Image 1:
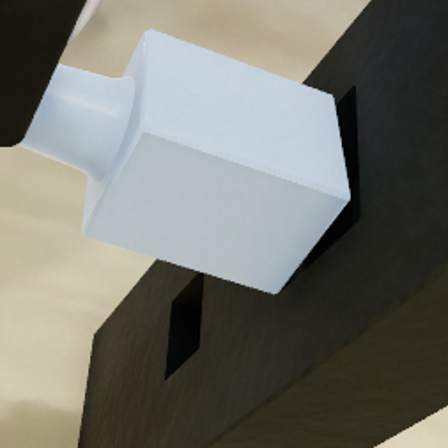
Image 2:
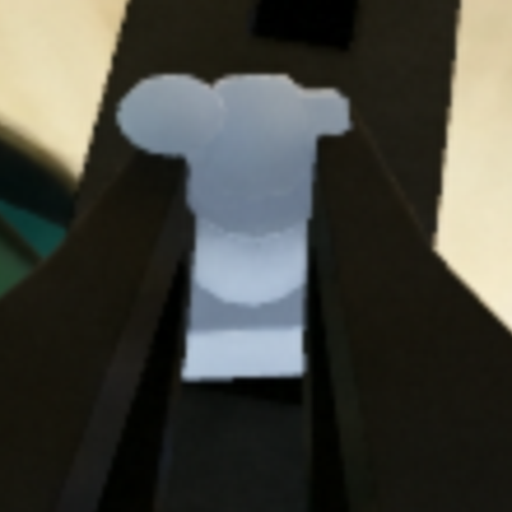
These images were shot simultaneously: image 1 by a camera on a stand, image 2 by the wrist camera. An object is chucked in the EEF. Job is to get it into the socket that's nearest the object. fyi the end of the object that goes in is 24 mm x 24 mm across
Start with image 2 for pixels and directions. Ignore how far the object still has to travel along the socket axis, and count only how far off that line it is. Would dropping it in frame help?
Yes
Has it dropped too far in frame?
No
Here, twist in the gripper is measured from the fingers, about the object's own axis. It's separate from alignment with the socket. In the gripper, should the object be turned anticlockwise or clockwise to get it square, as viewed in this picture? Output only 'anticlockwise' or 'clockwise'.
clockwise
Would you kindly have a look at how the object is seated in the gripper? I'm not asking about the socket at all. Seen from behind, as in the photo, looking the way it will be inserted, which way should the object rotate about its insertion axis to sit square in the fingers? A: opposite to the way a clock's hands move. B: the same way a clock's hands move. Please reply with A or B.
B
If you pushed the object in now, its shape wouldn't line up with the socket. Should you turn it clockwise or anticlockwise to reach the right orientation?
Turn it clockwise.
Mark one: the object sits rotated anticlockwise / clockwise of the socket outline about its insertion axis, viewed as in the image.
anticlockwise
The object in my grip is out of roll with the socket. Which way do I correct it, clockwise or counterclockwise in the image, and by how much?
Clockwise, by 13°.
